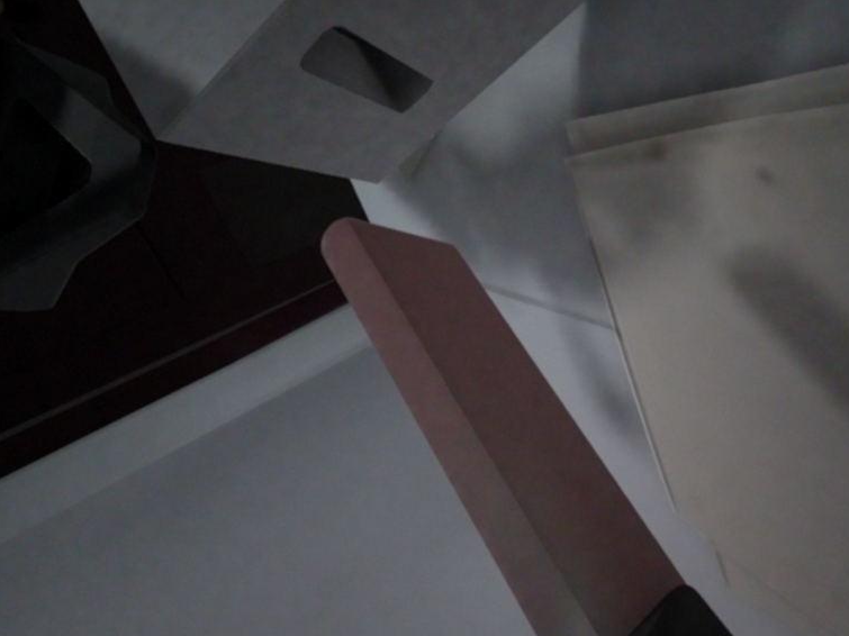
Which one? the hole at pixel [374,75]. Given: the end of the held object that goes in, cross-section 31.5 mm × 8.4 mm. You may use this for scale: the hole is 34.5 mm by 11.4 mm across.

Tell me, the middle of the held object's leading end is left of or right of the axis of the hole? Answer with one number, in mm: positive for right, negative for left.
-14
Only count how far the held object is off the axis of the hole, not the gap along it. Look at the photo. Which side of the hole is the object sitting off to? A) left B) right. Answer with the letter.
A
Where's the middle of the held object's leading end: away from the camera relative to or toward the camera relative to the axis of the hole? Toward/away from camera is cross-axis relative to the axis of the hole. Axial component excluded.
toward
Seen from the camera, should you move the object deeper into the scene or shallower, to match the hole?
Deeper
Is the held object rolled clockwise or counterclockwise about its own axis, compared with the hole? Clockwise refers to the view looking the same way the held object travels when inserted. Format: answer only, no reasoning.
clockwise
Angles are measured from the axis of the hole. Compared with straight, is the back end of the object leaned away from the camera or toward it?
Toward the camera
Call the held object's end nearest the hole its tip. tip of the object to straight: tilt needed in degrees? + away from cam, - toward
-11°
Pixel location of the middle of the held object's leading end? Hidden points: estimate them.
[387, 238]
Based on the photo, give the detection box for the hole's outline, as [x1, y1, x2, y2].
[300, 26, 430, 112]
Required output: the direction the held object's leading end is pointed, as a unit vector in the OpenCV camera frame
[-0.58, -0.75, 0.33]
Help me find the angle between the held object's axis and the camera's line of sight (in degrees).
58 deg
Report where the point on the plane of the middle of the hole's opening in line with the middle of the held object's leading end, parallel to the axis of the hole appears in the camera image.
[298, 94]
